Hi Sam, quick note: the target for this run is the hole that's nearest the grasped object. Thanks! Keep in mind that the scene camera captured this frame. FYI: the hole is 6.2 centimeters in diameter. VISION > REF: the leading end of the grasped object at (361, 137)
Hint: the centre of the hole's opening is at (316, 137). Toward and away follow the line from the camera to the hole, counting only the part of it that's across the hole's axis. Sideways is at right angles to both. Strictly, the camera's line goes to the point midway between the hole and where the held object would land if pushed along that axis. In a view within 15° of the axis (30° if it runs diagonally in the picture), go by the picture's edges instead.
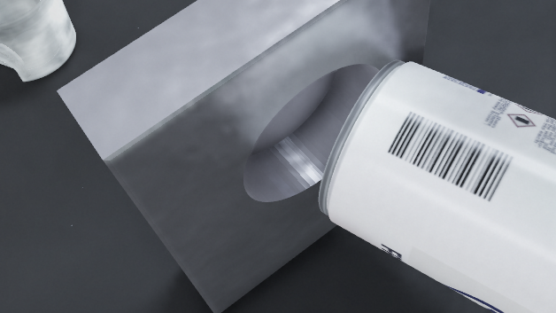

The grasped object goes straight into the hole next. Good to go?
No. Tilt the grasped object's rear end 18° toward the bottom of the picture and 9° nearer to the camera, pivoting on its leading end. Shift the grasped object 11 mm toward the bottom of the picture and 4 mm nearer to the camera. Then push it straight in.
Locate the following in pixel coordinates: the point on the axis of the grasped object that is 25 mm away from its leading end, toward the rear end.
(431, 171)
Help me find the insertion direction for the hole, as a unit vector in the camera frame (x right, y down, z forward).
[-0.55, -0.63, 0.55]
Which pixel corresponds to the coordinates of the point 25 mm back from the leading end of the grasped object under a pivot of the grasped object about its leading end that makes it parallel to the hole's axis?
(414, 188)
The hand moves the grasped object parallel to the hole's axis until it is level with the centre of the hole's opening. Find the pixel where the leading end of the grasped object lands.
(342, 119)
